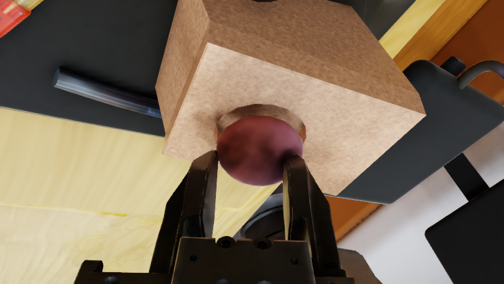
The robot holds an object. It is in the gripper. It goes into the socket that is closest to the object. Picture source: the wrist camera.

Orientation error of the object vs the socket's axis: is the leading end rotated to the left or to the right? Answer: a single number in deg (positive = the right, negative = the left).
0
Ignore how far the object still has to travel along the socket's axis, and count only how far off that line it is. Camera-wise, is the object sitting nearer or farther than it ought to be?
nearer
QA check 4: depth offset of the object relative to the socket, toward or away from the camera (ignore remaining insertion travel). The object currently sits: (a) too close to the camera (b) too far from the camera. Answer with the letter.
a
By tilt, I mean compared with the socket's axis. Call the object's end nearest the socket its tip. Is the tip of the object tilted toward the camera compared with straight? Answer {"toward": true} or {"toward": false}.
{"toward": false}
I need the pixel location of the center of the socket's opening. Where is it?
[260, 136]
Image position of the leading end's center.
[259, 146]
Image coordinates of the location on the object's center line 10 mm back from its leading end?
[259, 161]
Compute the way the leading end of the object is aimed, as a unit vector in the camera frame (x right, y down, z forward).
[0.01, -0.67, 0.74]
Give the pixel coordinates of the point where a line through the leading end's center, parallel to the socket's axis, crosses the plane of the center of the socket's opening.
[259, 131]
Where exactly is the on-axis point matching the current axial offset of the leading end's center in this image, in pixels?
[260, 150]
